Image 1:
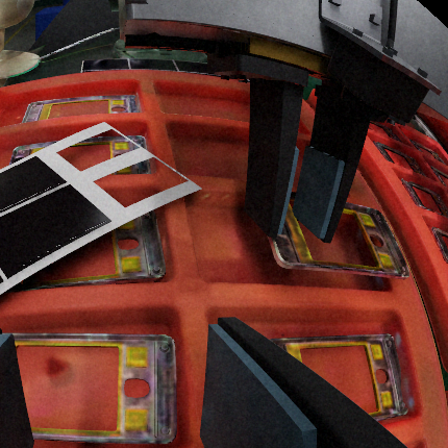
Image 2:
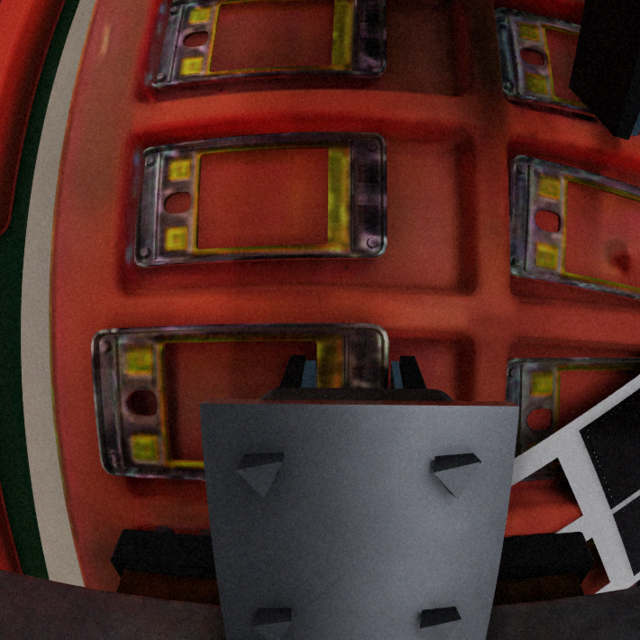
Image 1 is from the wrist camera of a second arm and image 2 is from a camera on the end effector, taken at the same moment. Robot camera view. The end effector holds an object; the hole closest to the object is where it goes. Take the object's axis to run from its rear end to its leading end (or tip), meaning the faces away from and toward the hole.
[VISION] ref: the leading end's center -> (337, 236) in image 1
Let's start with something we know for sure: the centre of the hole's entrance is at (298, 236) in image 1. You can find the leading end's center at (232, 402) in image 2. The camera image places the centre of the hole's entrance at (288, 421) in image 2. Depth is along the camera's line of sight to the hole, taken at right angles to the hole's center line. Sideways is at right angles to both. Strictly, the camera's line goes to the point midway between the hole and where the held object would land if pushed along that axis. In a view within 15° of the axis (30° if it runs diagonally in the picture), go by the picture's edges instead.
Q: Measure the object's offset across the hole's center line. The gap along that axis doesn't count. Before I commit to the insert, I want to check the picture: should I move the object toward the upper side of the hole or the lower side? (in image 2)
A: Move it toward the lower side in the picture.
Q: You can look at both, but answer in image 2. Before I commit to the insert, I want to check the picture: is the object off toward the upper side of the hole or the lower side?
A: It's off toward the upper side in the picture.
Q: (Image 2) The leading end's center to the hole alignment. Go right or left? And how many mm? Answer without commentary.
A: right, 15.6 mm
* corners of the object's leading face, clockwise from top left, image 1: (249, 192), (377, 214), (407, 281), (276, 269)
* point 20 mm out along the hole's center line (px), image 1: (314, 214)
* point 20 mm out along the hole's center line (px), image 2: (280, 435)
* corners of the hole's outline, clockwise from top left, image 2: (116, 329), (475, 328), (464, 508), (130, 501)
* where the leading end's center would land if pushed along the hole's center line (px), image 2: (242, 395)
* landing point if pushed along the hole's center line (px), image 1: (325, 251)
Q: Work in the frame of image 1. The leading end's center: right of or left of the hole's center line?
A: right
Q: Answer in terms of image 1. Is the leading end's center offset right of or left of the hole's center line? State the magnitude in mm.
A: right, 17.1 mm
